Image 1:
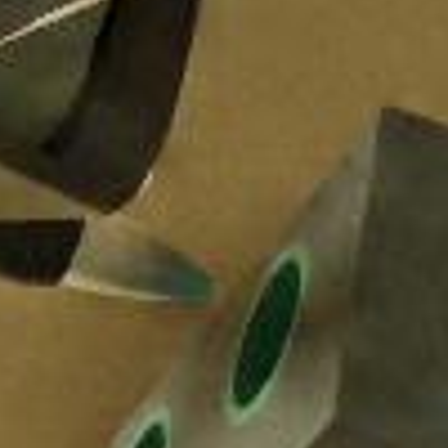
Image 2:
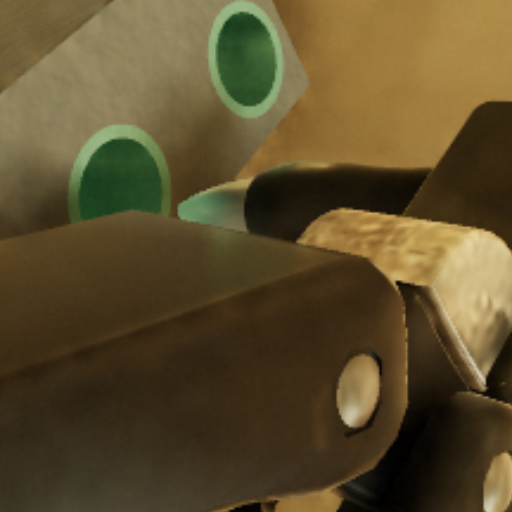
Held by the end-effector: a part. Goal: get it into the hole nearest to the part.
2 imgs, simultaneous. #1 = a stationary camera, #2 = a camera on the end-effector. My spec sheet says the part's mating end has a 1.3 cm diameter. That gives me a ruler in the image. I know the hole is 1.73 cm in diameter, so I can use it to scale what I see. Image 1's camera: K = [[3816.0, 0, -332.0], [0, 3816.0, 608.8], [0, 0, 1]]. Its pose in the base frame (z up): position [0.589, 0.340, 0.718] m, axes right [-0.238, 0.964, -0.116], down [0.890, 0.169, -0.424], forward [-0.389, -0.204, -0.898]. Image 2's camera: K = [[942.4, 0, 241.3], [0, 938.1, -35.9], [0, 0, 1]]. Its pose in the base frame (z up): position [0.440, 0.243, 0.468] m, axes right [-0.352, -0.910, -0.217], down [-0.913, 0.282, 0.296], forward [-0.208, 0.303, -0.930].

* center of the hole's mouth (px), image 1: [266, 334]
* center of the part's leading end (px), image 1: [211, 288]
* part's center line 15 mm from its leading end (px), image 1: [85, 245]
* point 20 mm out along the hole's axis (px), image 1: [97, 274]
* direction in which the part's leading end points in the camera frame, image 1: [0.94, 0.30, 0.14]
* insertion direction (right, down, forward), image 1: [0.94, 0.31, 0.14]
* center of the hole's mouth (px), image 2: [122, 195]
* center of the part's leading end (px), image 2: [181, 211]
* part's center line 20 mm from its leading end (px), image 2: [285, 210]
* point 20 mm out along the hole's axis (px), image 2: [221, 194]
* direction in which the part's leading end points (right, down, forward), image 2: [-0.77, 0.17, 0.62]
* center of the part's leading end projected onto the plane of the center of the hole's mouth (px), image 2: [154, 210]
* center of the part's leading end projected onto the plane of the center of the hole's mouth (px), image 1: [259, 305]
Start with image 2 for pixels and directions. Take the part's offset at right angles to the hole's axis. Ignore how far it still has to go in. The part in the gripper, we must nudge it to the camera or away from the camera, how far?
To the camera, 7.1 mm.
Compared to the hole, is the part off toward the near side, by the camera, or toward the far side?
Toward the far side, 7.1 mm.
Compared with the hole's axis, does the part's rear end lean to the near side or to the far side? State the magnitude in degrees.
0.0°
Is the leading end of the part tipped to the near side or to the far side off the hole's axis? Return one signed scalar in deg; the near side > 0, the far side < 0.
0.0
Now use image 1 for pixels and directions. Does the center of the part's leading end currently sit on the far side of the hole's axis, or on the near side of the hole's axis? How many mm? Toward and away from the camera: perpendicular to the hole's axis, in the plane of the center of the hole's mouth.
6.9 mm to the far side
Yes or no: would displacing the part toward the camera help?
Yes
